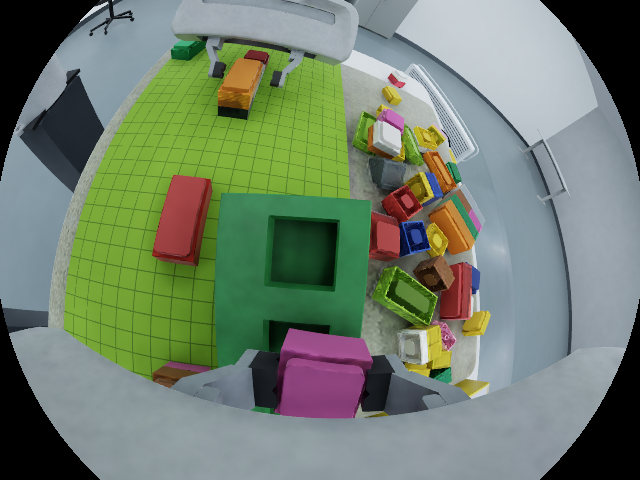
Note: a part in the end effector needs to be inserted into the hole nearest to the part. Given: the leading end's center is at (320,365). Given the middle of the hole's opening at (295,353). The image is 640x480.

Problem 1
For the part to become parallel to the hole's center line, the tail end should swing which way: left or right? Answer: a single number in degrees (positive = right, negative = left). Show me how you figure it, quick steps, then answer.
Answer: Leading end at (320,365)
20 mm back along its center line: (320,393)
If it were straight, that would be at (321,392)
The difference has a component of 0.7 px left
At about 2.81 px/mm, that's 0.7 / 2.81 = 0.2 mm
Its tail end leans asin(0.2 / 20) = 1° that way, so its leading end points right
So: +1
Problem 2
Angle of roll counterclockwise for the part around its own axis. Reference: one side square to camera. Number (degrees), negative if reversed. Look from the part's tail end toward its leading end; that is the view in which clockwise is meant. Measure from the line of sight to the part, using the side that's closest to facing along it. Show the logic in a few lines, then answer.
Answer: Across its leading end, its midline runs from (284,359) to (356,369)
Square to the camera, that would run from (284,363) to (357,365)
So it's rolled about 8° clockwise
So: -8
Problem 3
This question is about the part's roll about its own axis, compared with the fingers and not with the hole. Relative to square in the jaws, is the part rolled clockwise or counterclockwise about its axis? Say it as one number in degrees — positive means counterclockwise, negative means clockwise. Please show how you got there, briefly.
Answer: Across its leading end, its midline runs from (284,359) to (356,369)
Square in the fingers, that would run from (284,363) to (357,365)
So it's rolled about 7° clockwise
So: -7
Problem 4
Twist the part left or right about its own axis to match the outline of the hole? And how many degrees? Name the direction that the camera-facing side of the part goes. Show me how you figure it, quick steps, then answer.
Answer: Across its leading end, its midline runs from (284,359) to (356,369)
Matched to the hole, that would run from (284,362) to (356,366)
So it's rolled about 5° right
So: Left, 5°
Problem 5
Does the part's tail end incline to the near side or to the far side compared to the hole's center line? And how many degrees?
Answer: Far side, 2°
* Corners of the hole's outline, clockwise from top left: (263,319), (332,325), (326,382), (263,376)
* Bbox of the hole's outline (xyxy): [263, 319, 332, 382]
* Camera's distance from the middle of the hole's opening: 11.2 cm
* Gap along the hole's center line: 11.0 mm
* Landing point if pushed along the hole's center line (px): (320,354)
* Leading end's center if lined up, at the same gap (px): (293,364)
